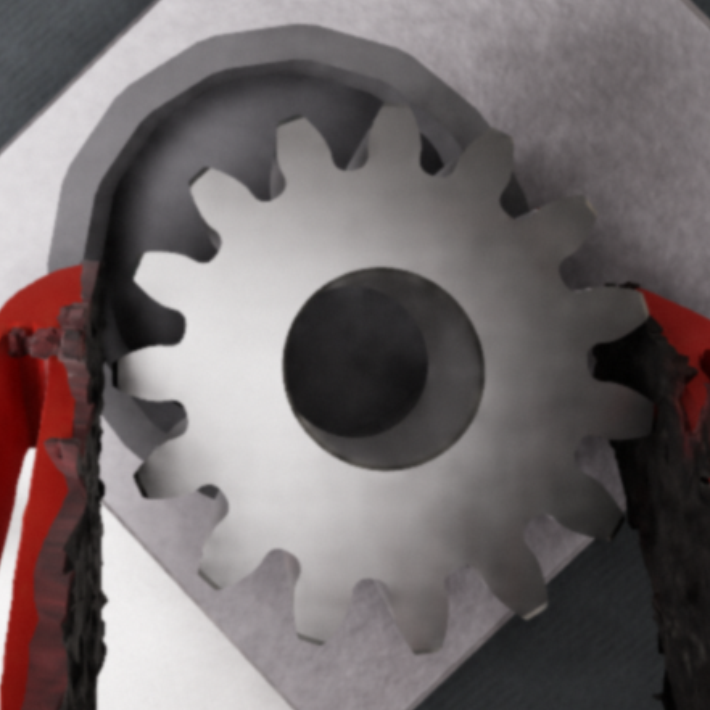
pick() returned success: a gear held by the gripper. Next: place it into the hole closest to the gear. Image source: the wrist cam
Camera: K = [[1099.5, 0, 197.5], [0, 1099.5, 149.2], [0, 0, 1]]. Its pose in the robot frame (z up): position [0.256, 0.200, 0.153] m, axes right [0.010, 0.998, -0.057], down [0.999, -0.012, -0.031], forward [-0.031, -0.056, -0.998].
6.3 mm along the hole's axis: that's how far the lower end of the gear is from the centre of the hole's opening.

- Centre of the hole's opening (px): (289, 266)
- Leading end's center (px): (352, 360)
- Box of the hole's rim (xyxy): [82, 61, 496, 475]
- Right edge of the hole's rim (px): (500, 267)
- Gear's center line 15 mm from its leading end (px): (368, 364)
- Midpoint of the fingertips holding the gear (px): (360, 309)
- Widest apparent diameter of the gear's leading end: 429 px
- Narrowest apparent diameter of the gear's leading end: 415 px
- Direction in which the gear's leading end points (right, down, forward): [0.05, 0.17, 0.98]
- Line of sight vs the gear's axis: 5 degrees
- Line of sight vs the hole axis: 5 degrees
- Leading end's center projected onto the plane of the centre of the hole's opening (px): (347, 351)
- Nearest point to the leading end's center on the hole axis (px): (290, 271)
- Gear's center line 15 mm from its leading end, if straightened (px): (366, 388)
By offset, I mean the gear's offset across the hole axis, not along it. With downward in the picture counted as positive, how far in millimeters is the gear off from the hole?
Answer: +9 mm
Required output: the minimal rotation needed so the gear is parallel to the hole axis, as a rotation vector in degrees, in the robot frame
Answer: [1, 8, 0]
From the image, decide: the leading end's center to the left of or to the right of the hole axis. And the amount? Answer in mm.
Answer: 6 mm right
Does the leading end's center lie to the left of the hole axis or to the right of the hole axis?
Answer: Right
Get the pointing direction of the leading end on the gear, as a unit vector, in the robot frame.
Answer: [0.14, -0.01, -0.99]
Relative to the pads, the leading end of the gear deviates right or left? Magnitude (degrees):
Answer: 0 degrees
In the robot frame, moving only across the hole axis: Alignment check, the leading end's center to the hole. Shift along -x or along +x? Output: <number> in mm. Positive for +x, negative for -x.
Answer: -9
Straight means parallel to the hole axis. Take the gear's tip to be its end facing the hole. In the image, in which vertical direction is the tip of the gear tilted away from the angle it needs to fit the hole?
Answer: Down
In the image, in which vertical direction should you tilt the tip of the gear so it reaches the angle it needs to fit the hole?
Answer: Up
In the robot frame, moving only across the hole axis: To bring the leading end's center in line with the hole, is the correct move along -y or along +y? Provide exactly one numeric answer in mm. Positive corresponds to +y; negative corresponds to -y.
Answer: -6
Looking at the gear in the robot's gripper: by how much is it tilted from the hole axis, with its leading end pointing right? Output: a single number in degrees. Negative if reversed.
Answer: -1
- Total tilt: 8 degrees
